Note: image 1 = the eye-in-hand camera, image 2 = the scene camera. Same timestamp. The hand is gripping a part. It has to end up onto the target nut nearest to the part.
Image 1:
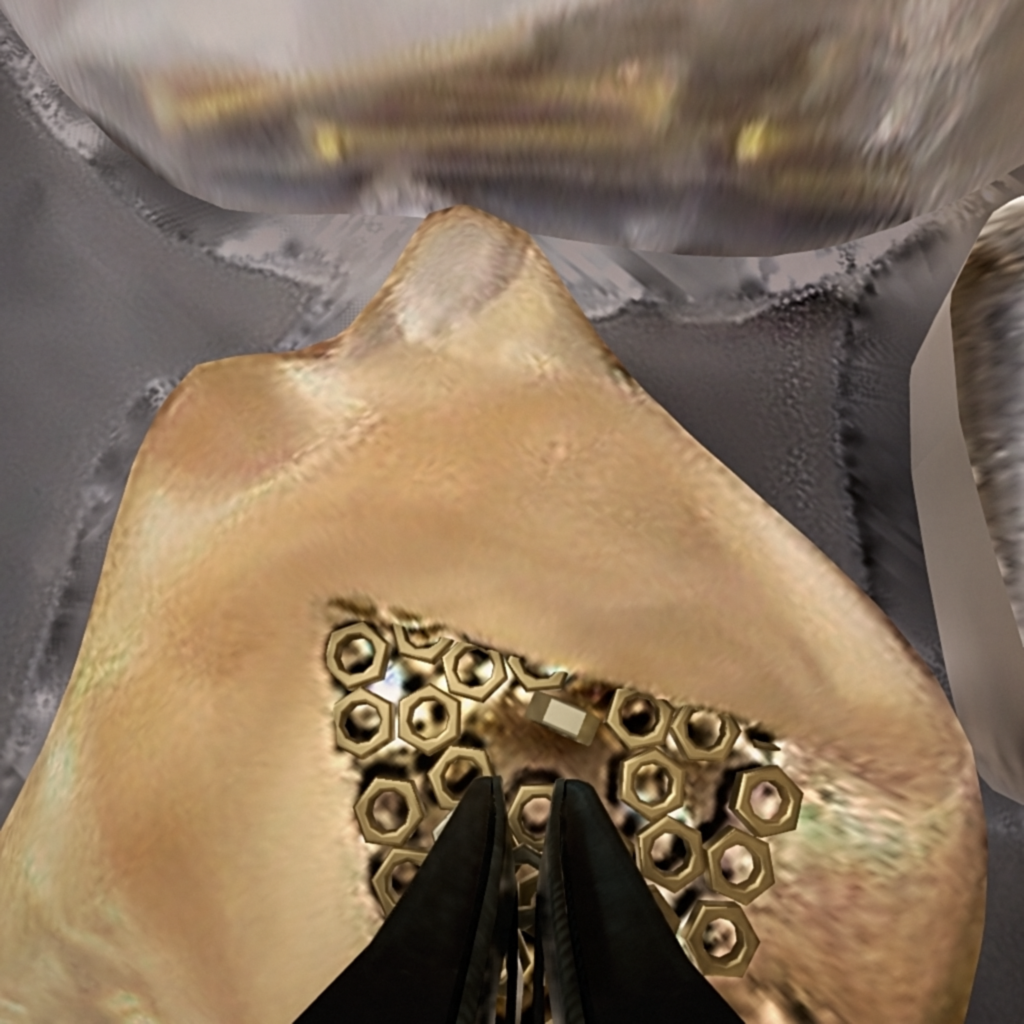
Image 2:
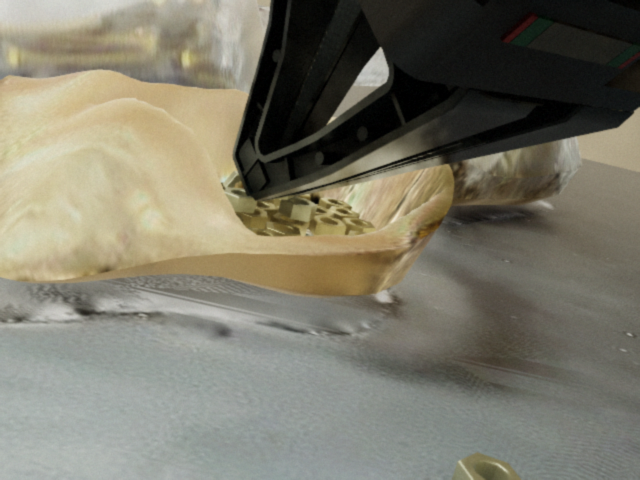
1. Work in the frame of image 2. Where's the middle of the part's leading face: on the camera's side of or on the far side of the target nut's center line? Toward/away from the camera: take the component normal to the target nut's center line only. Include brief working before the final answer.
Image 2: leading end at [275, 195], target nut at [283, 227]
Image 1: leading end at [523, 884], target nut at [493, 958]
Let g be the gap along the axis, d the offset away from image 2's camera, and s the offset to the right in image 2
s ≈ -3.6 mm
In image 2 it looks 7.0 mm out along the axis: 0.96 g + 0.28 d = 7.0
In image 1 it looks -8.0 mm out along the axis: 0.22 g - 0.76 d + 0.61 s = -8.0
Solving: g = 4.7 mm, d = 9.0 mm
Answer: Far side
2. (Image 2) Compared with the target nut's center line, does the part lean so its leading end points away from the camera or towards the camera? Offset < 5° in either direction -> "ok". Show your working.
Leading end at [275, 195]
10 mm back along its center line: [282, 154]
If it were straight, that would be at [284, 154]
The difference has a component of 0.2 px away from the camera
At about 0.81 px/mm, that's 0.2 / 0.81 = 0.2 mm
Its tail end leans asin(0.2 / 10) = 1° that way, so its leading end points towards the camera
Answer: ok
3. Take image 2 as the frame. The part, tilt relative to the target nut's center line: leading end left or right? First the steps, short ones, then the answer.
Leading end at [275, 195]
10 mm back along its center line: [282, 154]
If it were straight, that would be at [284, 154]
The difference has a component of 2.5 px left
At about 4.28 px/mm, that's 2.5 / 4.28 = 0.6 mm
Its tail end leans asin(0.6 / 10) = 3° that way, so its leading end points right
Answer: Right
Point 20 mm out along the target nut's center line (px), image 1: [489, 1008]
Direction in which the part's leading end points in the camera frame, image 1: [0.02, 0.32, 0.95]
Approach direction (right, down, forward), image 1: [0.00, 0.26, 0.97]
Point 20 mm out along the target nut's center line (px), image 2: [303, 143]
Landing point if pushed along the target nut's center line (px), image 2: [271, 213]
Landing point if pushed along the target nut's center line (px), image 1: [522, 877]
